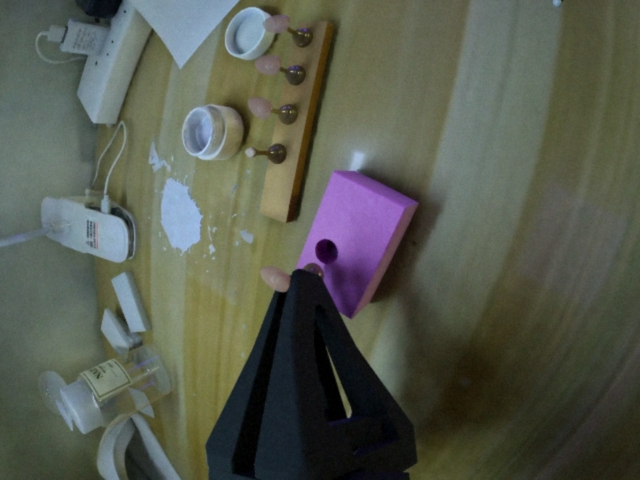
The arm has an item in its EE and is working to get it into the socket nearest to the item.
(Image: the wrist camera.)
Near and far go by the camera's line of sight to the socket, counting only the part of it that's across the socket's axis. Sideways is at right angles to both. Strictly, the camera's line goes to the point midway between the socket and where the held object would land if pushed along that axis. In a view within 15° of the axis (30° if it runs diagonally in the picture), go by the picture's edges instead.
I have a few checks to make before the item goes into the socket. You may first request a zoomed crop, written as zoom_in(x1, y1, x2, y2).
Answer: zoom_in(260, 230, 370, 340)
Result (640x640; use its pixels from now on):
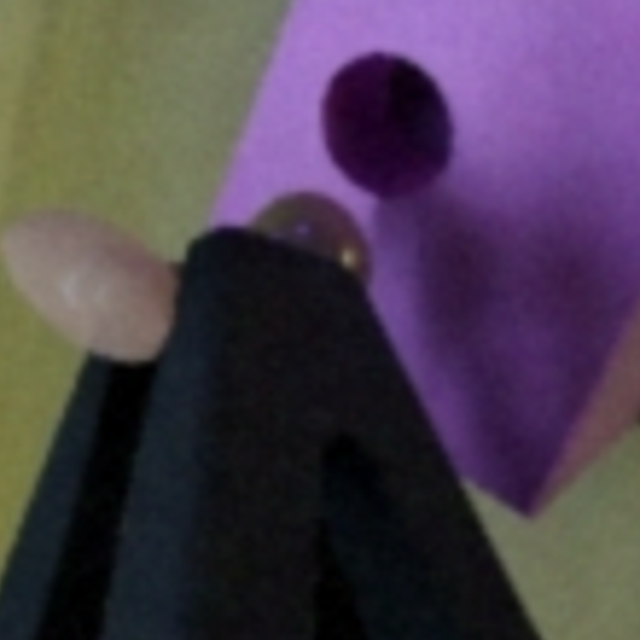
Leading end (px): [313, 265]
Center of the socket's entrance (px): [385, 126]
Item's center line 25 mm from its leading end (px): [83, 287]
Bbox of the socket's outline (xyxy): [320, 52, 453, 198]
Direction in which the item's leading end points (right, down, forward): [0.59, 0.03, 0.81]
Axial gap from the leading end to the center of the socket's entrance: 10.5 mm
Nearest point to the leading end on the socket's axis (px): [318, 155]
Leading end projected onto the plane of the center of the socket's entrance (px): [379, 230]
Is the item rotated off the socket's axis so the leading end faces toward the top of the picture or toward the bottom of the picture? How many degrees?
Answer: Down, 13°
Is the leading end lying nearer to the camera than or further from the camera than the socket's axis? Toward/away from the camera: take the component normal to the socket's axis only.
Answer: Further
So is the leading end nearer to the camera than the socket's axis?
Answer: No
